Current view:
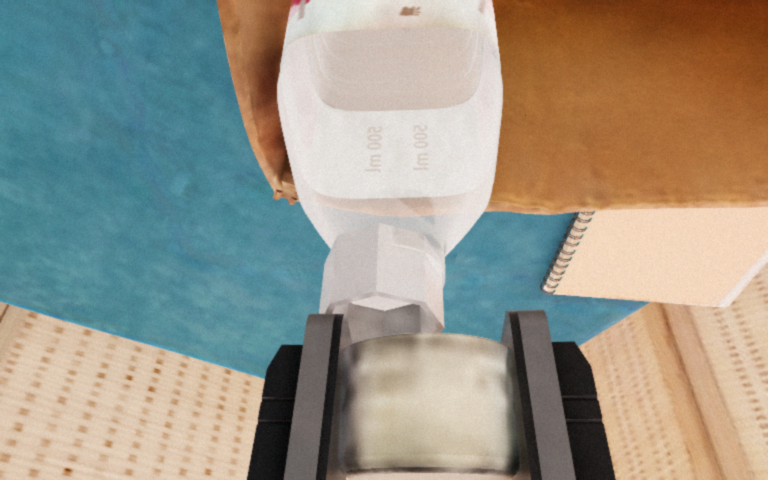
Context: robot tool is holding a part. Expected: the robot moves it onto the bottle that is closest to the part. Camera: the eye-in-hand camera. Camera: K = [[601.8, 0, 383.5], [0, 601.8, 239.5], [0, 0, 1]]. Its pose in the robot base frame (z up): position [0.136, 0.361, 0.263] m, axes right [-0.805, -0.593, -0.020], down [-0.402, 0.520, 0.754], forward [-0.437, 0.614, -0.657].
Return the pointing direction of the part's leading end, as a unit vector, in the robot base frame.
[0.17, -0.21, -0.96]
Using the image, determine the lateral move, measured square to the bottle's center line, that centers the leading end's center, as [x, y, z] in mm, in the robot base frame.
[3.2, 10.5, 0.0]
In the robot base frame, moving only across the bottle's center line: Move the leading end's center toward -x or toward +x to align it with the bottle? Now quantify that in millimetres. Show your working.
Move to the right ≈ -8.9 mm, along [-0.79, -0.61, 0.00]
Move away from the viewer ≈ 6.4 mm, along [-0.61, 0.79, 0.00]
x: -8.9 × -0.79 + 6.4 × -0.61 = 3.1 mm
Final answer: 3.1 mm +x
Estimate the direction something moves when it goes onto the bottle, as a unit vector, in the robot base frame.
[0.00, 0.00, -1.00]
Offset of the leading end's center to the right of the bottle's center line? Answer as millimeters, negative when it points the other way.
8.9
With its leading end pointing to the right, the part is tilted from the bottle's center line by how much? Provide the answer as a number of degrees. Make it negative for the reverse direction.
0
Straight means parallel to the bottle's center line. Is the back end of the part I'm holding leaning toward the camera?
No.
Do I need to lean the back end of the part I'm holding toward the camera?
Yes.
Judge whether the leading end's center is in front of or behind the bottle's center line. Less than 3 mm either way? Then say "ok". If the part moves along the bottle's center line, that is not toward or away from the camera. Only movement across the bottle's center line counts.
in front
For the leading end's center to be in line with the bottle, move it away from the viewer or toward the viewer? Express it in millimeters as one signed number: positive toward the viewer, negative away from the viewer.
-6.4
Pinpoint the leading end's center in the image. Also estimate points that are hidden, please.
(425, 356)
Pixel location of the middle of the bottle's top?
(380, 328)
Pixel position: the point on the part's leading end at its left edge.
(339, 356)
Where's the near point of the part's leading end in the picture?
(429, 332)
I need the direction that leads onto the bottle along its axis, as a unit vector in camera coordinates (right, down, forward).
[0.02, -0.75, 0.66]
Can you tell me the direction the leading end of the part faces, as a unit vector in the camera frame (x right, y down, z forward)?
[0.01, -0.90, 0.43]
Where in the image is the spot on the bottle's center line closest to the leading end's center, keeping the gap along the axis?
(379, 373)
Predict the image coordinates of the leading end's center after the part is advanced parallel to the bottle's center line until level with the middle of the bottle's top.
(424, 311)
